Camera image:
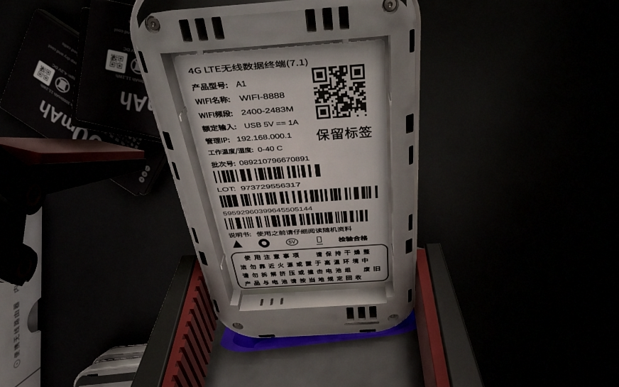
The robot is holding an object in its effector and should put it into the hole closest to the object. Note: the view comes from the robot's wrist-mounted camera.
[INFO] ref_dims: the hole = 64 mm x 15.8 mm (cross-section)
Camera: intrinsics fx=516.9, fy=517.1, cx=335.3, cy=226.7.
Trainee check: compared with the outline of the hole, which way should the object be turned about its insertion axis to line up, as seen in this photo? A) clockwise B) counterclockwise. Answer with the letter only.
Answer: A
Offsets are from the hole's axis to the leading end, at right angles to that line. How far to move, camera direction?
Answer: 4.9 mm away from the camera.
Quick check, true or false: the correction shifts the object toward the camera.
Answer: False
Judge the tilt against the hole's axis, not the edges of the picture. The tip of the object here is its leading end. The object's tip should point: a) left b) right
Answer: b
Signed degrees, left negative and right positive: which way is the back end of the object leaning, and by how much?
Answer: +11°
